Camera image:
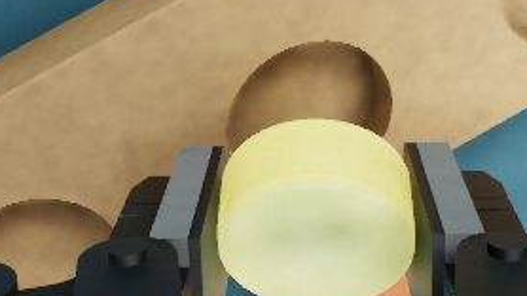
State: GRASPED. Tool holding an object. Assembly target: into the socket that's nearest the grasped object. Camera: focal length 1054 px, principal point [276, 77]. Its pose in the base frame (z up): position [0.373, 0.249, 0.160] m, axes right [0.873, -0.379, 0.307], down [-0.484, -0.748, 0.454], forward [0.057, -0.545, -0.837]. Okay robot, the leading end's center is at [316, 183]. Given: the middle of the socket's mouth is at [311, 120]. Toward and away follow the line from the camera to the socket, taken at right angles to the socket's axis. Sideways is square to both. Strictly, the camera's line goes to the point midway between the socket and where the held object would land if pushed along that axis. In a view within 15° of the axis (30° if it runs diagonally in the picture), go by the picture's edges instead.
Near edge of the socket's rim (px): [270, 57]
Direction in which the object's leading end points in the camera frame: [0.03, -0.65, 0.76]
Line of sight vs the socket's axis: 36°
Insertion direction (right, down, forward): [-0.31, -0.45, 0.84]
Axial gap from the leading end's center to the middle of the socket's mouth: 19.0 mm
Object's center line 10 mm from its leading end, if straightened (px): [338, 219]
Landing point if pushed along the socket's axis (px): [278, 123]
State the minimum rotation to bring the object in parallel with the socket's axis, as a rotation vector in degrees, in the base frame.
[-4, 23, 0]
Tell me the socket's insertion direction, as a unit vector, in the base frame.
[0.00, 0.00, -1.00]
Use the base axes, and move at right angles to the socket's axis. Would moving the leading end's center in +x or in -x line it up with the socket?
+x
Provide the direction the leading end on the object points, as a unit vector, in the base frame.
[0.39, 0.06, -0.92]
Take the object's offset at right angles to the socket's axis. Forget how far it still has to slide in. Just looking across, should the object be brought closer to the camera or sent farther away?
farther away
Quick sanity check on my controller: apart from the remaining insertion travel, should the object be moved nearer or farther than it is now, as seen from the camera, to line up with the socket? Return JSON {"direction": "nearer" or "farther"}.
{"direction": "farther"}
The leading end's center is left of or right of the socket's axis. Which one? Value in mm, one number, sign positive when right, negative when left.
-5.0
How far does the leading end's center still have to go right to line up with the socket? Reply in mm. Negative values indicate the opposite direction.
5.0
